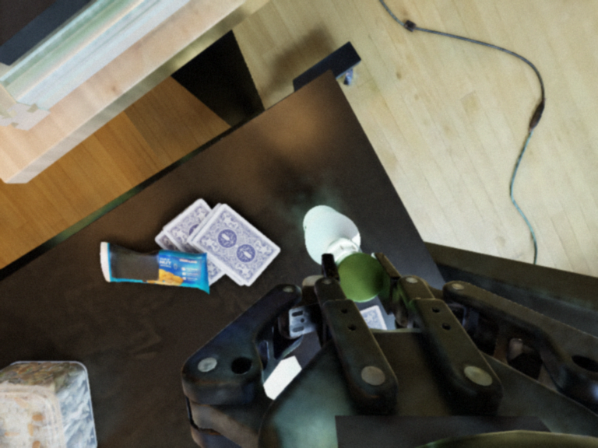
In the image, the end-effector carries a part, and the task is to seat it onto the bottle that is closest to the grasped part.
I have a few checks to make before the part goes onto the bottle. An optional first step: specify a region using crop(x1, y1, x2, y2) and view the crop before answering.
crop(310, 210, 410, 310)
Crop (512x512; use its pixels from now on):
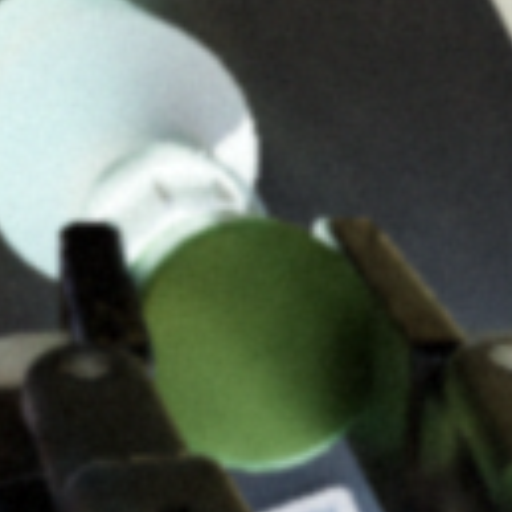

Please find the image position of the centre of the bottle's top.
[197, 281]

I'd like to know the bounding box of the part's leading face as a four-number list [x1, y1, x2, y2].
[114, 211, 343, 439]

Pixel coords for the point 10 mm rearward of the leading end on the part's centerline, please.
[245, 337]

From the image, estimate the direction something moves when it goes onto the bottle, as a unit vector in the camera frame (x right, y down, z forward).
[-0.02, -0.17, 0.99]

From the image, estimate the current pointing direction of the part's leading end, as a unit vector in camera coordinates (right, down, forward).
[0.03, 0.05, 1.00]

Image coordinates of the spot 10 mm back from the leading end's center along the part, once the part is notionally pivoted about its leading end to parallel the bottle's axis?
[249, 356]

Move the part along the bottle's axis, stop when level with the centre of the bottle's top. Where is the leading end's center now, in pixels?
[218, 309]

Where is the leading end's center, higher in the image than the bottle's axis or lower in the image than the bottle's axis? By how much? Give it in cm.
0.36 cm lower

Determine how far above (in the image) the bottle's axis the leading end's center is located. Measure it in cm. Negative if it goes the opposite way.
-0.36

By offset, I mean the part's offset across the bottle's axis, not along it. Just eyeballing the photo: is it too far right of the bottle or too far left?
It's too far right.

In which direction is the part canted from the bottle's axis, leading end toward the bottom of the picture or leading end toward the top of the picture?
Down

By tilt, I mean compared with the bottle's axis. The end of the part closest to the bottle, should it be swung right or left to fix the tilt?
It should be swung left.

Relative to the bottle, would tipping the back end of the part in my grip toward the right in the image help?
Yes
